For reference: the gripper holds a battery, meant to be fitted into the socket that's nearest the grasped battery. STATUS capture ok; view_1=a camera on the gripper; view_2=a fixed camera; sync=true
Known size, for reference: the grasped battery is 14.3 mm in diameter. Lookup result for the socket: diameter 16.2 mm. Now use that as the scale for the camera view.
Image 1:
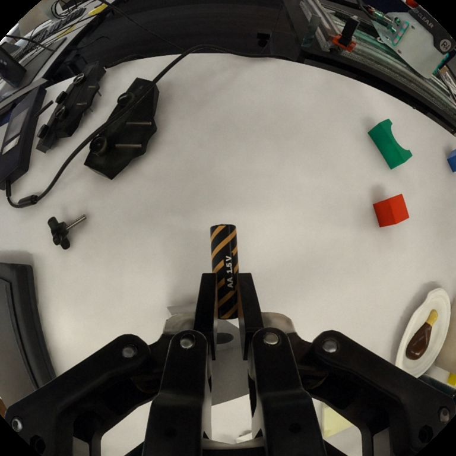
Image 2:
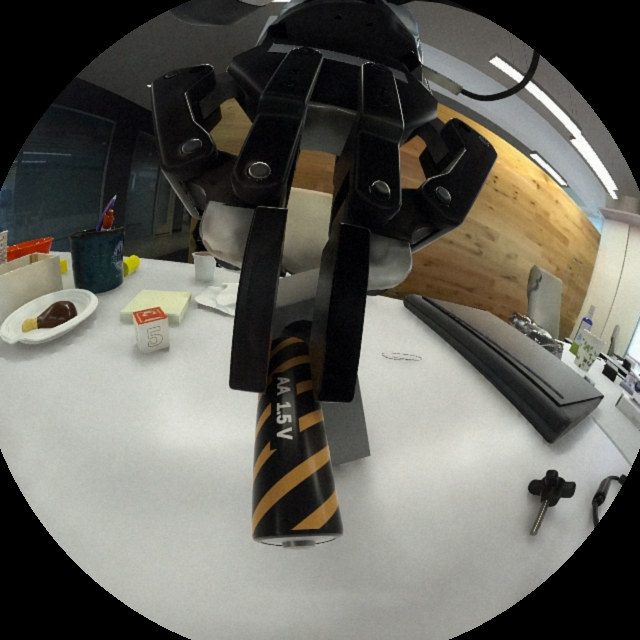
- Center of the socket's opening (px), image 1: (219, 338)
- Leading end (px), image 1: (228, 316)
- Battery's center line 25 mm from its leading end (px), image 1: (225, 270)
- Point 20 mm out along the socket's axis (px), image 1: (216, 304)
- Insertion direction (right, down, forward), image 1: [0.07, 0.99, -0.12]
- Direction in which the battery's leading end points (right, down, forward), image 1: [0.06, 0.98, -0.19]
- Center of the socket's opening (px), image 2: (302, 341)
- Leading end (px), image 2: (287, 355)
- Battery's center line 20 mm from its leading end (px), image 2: (289, 410)
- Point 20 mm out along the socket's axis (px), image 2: (308, 377)
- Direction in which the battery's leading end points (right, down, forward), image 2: [-0.12, -0.48, 0.87]
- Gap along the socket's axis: 13 mm
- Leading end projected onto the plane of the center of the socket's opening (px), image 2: (286, 333)
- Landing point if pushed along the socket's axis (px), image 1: (229, 339)
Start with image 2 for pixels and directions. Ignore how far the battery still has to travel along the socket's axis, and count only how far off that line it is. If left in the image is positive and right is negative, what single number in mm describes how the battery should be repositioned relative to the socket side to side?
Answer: -5 mm
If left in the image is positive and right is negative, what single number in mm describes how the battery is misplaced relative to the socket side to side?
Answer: +5 mm
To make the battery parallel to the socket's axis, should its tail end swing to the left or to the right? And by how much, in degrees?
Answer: Right, 2 deg
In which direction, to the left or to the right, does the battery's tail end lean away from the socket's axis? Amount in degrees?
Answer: Left, 2 deg
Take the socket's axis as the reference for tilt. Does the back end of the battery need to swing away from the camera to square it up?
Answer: No
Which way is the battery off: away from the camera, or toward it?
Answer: toward
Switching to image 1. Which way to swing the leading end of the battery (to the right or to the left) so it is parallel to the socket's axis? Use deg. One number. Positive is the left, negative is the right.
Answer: -1
